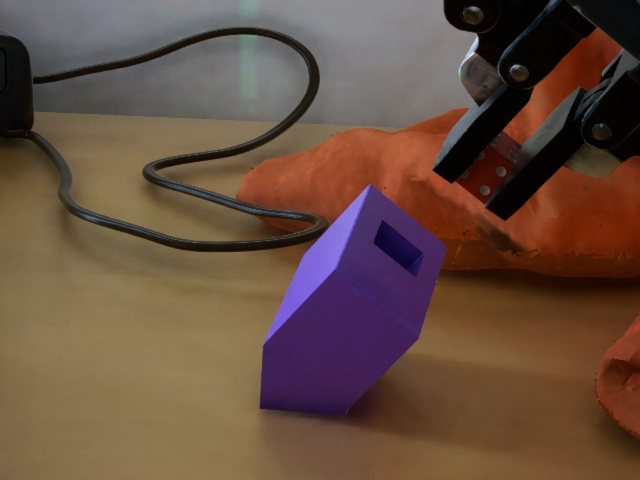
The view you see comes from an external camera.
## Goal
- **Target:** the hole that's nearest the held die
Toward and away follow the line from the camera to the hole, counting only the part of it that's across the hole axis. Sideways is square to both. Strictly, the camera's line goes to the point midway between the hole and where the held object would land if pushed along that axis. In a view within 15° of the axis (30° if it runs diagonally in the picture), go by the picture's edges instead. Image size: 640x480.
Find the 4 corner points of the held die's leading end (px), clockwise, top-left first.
(457, 155), (499, 188), (488, 208), (445, 175)
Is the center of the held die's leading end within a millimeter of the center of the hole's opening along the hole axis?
No
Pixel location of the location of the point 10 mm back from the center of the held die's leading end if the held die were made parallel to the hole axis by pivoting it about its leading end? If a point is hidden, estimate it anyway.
(496, 157)
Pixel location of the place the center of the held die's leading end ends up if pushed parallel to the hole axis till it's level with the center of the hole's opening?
(409, 247)
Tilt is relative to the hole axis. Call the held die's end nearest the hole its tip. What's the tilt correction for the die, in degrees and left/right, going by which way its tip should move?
3° left
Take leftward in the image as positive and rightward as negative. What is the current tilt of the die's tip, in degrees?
-3°
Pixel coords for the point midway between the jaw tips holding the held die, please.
(476, 177)
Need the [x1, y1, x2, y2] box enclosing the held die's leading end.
[445, 155, 499, 208]
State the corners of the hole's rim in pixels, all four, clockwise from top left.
(382, 219), (424, 253), (416, 278), (372, 242)
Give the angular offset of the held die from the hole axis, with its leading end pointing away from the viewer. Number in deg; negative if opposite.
2
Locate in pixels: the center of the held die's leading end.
(472, 182)
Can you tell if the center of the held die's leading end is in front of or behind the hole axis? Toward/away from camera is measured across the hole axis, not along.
Behind
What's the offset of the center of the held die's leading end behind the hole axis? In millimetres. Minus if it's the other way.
5
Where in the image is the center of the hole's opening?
(399, 248)
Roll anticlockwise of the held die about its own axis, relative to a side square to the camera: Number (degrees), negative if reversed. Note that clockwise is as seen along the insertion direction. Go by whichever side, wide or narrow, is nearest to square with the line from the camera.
5
